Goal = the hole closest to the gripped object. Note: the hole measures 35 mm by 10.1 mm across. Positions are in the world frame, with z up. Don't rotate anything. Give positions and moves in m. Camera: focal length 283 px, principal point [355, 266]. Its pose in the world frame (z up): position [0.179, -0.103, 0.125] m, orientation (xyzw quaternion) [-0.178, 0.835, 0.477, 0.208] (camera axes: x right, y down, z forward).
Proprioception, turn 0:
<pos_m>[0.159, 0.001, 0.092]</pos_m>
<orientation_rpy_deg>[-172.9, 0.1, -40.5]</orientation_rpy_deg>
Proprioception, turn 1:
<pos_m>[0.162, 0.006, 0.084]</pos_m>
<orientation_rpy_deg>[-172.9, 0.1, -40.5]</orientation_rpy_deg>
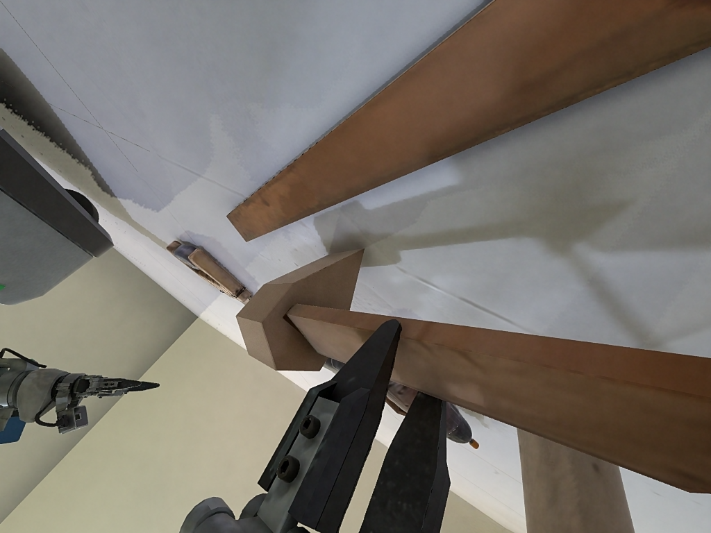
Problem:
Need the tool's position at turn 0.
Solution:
[0.159, 0.001, 0.092]
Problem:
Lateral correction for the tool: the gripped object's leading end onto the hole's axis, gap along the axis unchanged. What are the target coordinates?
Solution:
[0.161, 0.007, 0.083]
